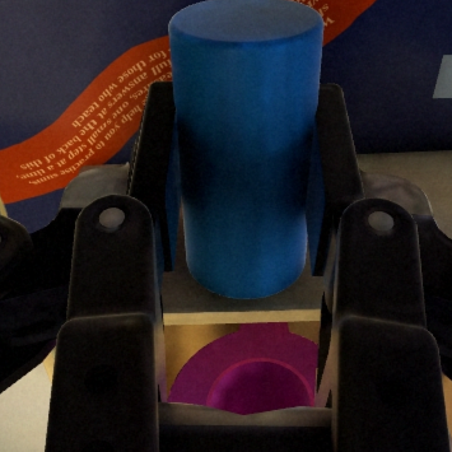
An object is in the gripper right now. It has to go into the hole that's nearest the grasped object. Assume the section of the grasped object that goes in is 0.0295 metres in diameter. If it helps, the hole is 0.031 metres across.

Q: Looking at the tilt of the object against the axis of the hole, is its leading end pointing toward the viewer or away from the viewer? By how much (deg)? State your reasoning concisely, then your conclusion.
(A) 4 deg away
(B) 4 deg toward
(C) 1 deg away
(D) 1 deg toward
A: Leading end at [245, 258]
50 mm back along its center line: [244, 66]
If it were straight, that would be at [226, 74]
The difference has a component of 7.0 px away from the viewer
At about 2.29 px/mm, that's 7.0 / 2.29 = 3.1 mm
Its tail end leans asin(3.1 / 50) = 4° that way, so its leading end points toward the viewer
Answer: B
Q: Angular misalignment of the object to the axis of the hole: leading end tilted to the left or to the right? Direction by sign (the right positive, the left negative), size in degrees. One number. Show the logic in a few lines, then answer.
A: Leading end at [245, 258]
50 mm back along its center line: [244, 66]
If it were straight, that would be at [226, 74]
The difference has a component of 19.3 px to the right
At about 5.12 px/mm, that's 19.3 / 5.12 = 3.8 mm
Its tail end leans asin(3.8 / 50) = 4° that way, so its leading end points to the left
Answer: -4
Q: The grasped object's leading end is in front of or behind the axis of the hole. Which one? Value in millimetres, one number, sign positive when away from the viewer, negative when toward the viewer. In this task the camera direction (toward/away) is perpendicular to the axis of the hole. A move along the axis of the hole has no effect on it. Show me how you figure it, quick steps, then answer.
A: Leading end at [245, 258], hole at [260, 403]
Gap along the axis ≈ 60.8 mm
Pushed straight in, it lands at [260, 397]
Its miss has a component of 6.7 px away from the viewer
Scale that way ≈ 2.9 px/mm
Offset = 6.7 / 2.9 = 2.3 mm
Answer: 2.3
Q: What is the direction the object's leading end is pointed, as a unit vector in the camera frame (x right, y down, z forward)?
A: [0.03, 0.82, 0.57]
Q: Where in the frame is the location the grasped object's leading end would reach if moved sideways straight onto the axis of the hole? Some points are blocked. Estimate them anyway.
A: [245, 265]
